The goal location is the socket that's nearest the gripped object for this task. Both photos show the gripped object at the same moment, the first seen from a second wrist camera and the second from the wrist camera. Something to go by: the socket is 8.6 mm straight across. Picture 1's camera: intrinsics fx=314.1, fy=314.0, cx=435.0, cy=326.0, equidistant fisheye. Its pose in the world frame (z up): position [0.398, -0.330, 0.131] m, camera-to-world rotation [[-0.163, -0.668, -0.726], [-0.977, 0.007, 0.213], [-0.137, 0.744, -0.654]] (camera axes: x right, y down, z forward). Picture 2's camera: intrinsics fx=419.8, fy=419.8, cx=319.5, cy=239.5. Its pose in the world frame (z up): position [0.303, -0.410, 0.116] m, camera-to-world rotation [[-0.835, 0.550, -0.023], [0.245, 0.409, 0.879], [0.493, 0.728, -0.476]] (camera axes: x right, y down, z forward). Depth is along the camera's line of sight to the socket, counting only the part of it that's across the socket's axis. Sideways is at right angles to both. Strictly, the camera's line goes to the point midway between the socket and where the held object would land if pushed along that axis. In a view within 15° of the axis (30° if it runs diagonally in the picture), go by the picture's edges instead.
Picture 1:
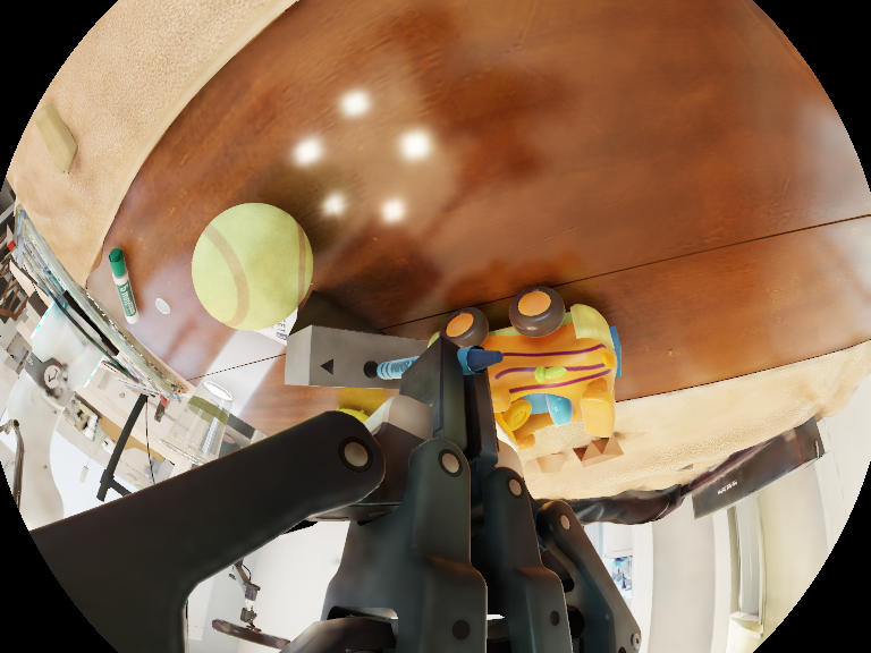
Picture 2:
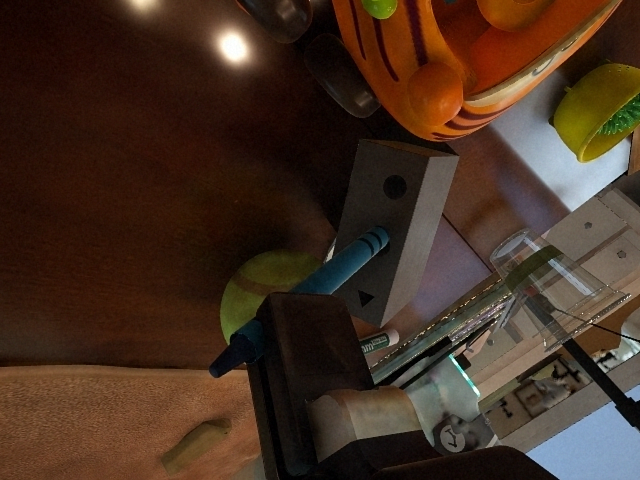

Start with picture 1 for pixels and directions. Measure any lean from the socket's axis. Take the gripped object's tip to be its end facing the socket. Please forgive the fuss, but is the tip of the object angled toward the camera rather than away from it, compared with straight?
No
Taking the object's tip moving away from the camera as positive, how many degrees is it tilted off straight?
11°
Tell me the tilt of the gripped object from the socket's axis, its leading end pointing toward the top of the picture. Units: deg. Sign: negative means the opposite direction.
-1
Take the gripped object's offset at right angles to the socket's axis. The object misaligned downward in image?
Yes
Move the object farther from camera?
No
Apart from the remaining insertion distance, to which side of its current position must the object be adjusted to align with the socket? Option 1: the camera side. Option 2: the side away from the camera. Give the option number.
1
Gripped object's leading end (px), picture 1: (383, 370)
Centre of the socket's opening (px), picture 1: (371, 369)
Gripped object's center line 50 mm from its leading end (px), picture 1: (435, 364)
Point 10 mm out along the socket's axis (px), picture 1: (382, 368)
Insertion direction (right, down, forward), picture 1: [-0.65, 0.15, 0.74]
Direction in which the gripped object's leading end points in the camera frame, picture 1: [-0.50, 0.17, 0.85]
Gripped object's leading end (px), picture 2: (380, 235)
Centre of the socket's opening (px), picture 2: (379, 245)
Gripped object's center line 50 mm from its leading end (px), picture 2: (301, 300)
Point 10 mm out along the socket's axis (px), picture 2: (368, 250)
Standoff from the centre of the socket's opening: 3.5 mm
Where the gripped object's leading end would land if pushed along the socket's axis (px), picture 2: (383, 233)
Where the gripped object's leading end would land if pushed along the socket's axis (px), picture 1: (379, 371)
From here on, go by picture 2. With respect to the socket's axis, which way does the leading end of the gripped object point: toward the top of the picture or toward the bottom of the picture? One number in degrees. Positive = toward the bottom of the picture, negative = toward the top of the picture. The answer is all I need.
-8
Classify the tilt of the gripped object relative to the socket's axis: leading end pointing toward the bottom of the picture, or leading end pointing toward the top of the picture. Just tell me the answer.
Up
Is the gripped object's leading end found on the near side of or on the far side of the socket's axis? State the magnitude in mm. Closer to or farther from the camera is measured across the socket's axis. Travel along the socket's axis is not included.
Near side, 3.6 mm
